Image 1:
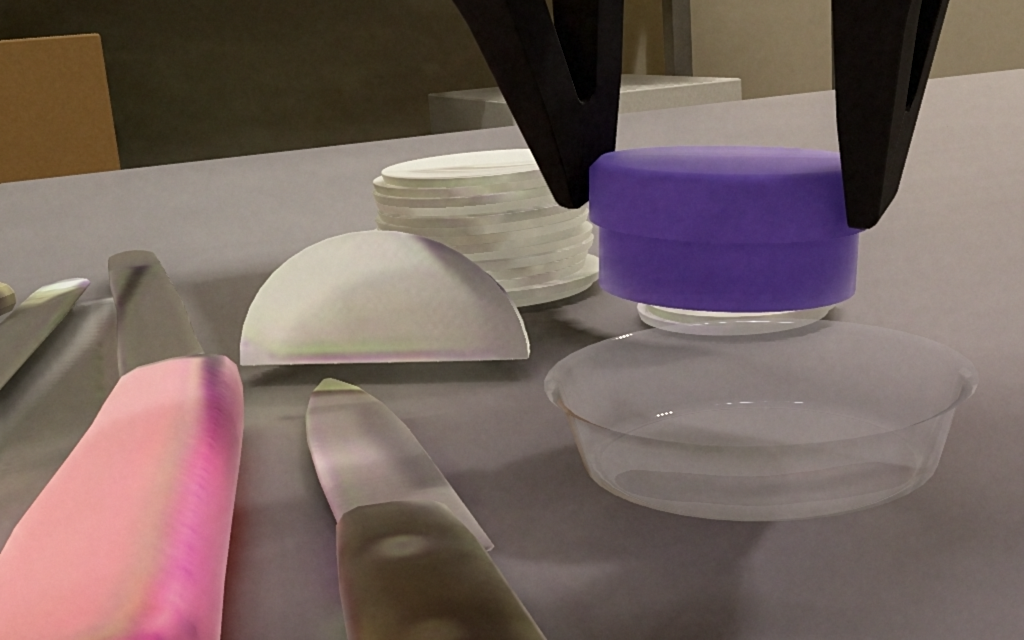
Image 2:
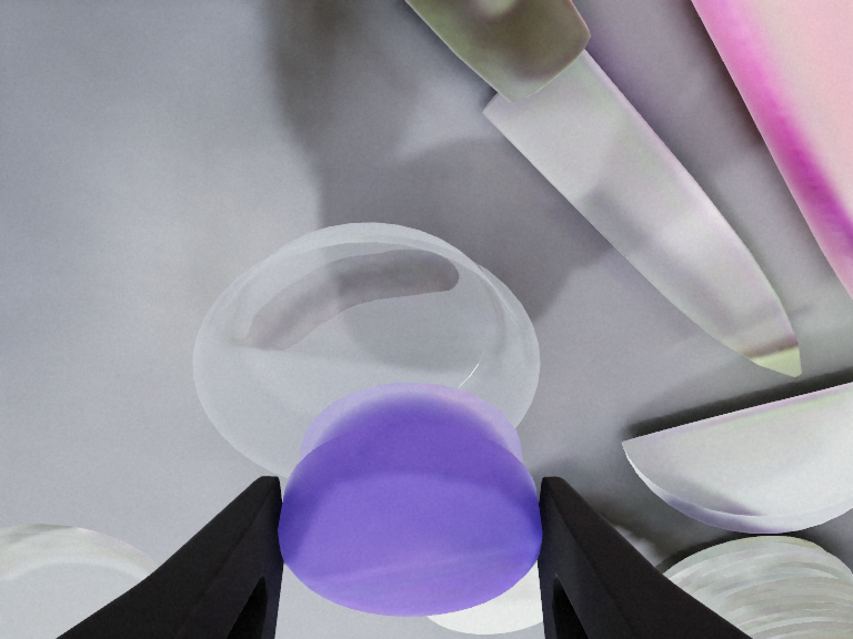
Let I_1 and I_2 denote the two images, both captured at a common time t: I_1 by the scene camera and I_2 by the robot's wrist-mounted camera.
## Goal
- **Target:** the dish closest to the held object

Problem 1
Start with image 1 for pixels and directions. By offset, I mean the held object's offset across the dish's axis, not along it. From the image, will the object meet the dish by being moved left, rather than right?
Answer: No
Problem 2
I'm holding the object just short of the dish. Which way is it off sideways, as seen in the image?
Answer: Left.
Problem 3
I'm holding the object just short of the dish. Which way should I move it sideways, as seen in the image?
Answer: Right.
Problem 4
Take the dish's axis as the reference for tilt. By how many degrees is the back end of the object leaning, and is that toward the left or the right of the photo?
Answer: 4°, toward the right.
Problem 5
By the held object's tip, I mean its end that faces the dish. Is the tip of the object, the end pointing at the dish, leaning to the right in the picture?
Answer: No
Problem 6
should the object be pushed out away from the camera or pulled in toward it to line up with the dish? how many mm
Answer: pulled in toward the camera, 10 mm
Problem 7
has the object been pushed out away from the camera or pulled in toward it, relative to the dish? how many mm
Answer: pushed out away from the camera, 10 mm
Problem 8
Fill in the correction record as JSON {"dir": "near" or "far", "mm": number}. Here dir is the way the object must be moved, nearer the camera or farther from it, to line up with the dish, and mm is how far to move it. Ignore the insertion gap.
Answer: {"dir": "near", "mm": 10}
